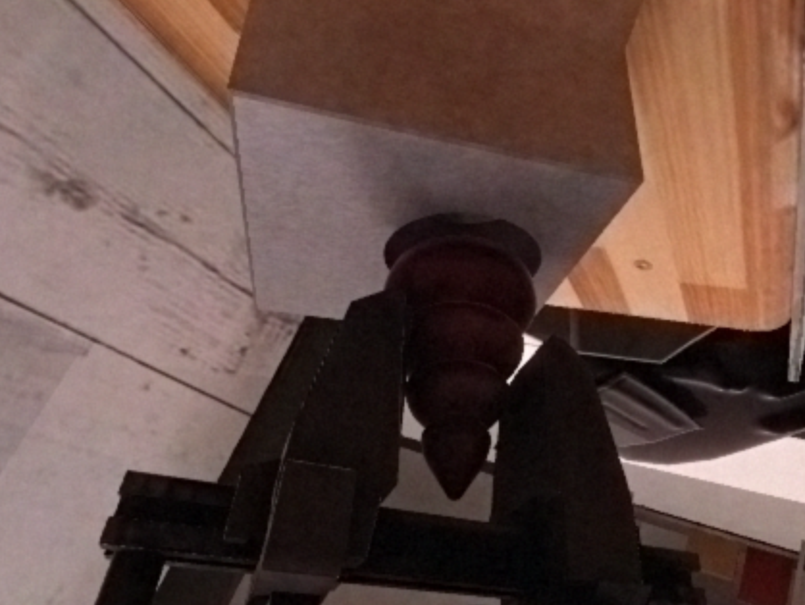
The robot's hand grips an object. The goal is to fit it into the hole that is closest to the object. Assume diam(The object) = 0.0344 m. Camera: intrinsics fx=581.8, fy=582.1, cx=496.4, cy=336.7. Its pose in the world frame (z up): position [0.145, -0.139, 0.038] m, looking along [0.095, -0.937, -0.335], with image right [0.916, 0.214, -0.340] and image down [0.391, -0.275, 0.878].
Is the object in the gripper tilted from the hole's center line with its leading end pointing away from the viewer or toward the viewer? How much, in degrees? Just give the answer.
away, 9 deg
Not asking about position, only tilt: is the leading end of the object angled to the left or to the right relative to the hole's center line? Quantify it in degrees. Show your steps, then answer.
Leading end at [461, 277]
50 mm back along its center line: [454, 486]
If it were straight, that would be at [456, 497]
The difference has a component of 1.6 px to the left
At about 5.3 px/mm, that's 1.6 / 5.3 = 0.3 mm
Its back end leans asin(0.3 / 50) = 0° that way
So: 0 deg
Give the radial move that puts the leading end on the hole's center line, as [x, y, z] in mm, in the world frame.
[0.4, -0.1, -0.1]
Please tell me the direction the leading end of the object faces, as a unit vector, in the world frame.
[-0.28, -0.31, -0.91]
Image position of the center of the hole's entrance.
[463, 261]
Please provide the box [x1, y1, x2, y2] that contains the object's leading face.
[395, 230, 526, 316]
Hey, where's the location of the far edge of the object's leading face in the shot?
[460, 316]
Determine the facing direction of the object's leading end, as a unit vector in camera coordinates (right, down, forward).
[-0.01, -0.82, 0.57]
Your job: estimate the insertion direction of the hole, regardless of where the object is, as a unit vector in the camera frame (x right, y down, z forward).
[-0.01, -0.90, 0.43]
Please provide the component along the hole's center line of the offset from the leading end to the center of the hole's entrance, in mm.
4.6 mm
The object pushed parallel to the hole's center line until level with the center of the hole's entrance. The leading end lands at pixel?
[461, 260]
